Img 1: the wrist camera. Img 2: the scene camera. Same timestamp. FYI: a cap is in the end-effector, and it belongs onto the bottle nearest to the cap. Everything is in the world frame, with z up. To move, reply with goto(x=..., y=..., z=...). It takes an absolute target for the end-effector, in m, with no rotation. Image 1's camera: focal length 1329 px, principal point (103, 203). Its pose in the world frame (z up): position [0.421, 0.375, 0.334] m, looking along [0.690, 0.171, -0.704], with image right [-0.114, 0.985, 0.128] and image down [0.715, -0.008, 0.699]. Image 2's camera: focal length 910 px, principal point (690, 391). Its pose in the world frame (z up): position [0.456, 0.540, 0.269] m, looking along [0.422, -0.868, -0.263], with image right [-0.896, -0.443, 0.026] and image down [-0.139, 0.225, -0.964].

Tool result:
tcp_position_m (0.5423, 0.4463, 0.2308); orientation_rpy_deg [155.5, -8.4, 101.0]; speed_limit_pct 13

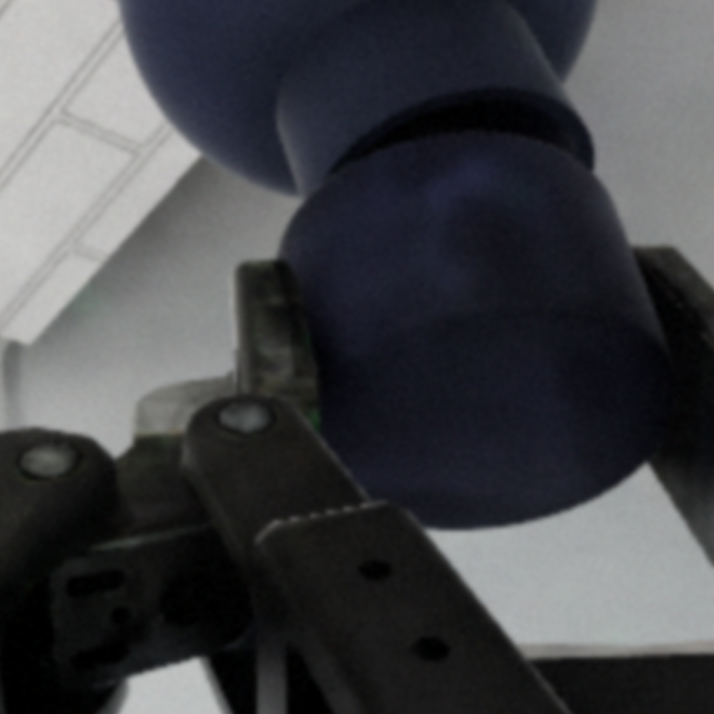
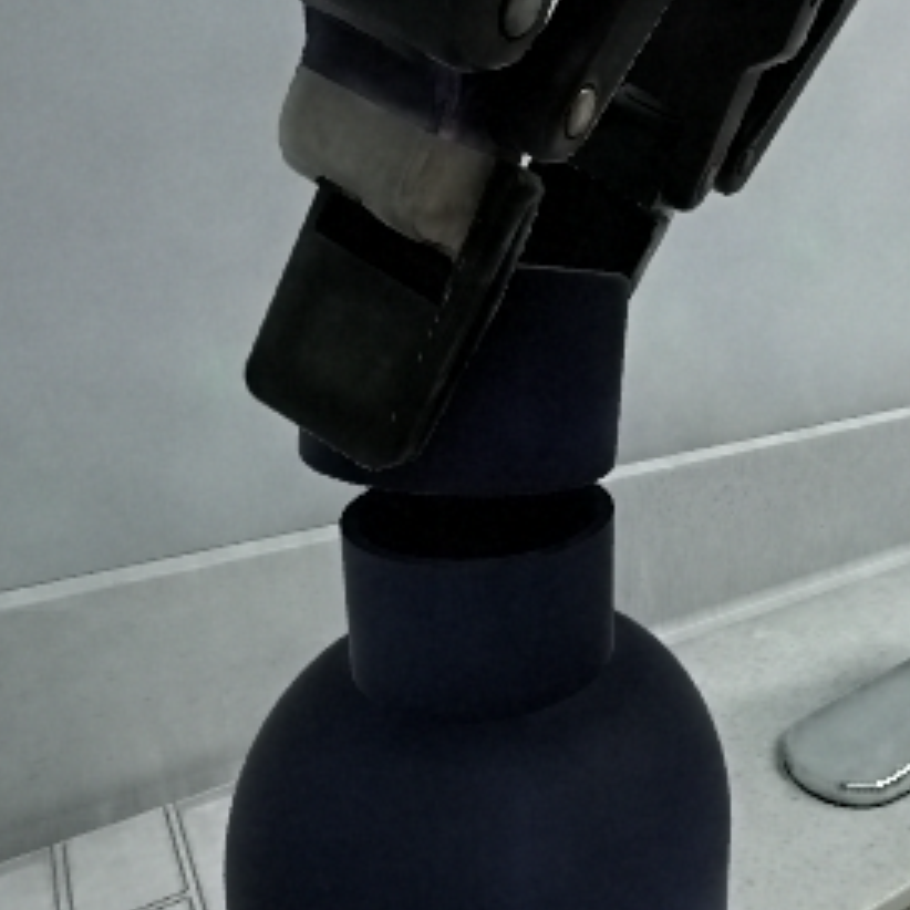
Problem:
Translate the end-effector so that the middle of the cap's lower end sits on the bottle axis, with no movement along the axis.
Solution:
goto(x=0.5380, y=0.4482, z=0.2308)

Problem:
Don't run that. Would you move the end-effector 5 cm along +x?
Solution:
goto(x=0.5923, y=0.4463, z=0.2308)
